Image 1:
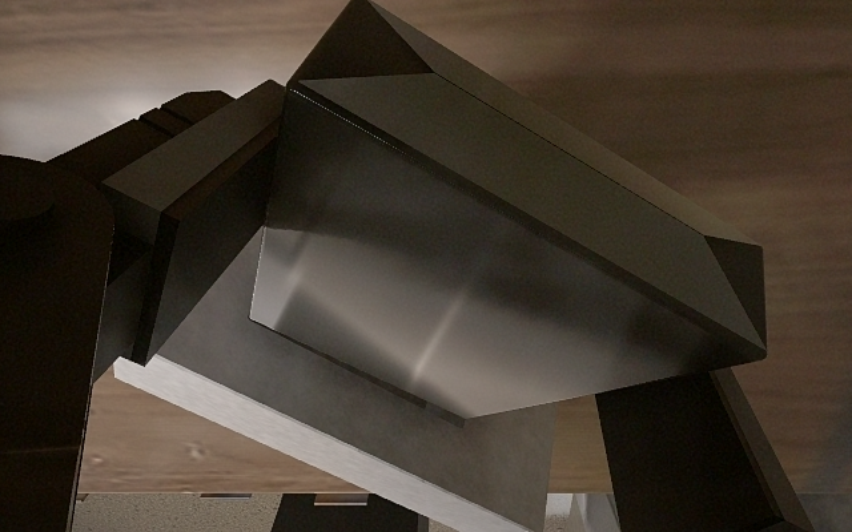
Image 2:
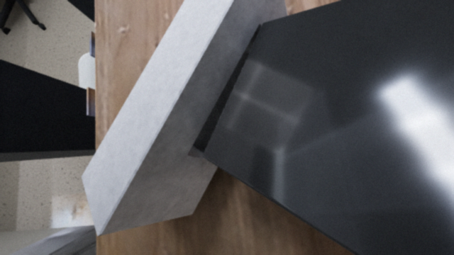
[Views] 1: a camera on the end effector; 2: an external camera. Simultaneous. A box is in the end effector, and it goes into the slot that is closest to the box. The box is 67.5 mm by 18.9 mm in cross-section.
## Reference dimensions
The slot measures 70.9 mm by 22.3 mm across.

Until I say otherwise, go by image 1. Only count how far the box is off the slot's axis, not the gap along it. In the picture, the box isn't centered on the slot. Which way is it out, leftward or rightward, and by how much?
Leftward, 2.3 mm

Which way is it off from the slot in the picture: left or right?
Left

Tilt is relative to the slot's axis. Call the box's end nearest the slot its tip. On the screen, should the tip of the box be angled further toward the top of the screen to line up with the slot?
No

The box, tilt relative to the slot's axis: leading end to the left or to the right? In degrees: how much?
right, 7°

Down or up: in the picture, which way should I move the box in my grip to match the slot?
up

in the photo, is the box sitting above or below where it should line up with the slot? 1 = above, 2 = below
2

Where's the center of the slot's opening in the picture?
[375, 344]

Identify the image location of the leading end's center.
[374, 342]

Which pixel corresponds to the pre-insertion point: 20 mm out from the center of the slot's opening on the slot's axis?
[405, 321]

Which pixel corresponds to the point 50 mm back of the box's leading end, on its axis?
[444, 283]

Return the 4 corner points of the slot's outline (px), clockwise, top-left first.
[284, 256], [478, 365], [463, 429], [246, 318]

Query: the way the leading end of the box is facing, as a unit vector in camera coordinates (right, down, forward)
[-0.37, 0.37, 0.85]

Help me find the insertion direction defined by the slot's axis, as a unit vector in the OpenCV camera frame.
[-0.49, 0.43, 0.76]

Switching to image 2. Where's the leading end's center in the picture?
[242, 96]

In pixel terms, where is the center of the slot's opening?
[235, 98]

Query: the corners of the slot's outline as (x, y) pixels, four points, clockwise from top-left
[260, 22], [272, 55], [214, 161], [187, 155]

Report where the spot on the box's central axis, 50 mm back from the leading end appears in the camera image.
[388, 113]

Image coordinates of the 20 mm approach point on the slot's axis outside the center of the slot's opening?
[269, 109]

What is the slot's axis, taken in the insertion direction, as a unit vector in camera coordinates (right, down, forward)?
[-0.72, -0.36, 0.59]

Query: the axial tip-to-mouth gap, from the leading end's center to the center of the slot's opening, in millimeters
5.0 mm

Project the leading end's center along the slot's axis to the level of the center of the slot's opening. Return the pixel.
[235, 93]

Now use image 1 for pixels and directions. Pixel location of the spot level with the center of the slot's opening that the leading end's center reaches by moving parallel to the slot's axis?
[367, 347]

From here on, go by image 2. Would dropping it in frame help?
Yes

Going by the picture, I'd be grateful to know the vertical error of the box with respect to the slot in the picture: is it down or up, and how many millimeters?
Up, 2.3 mm
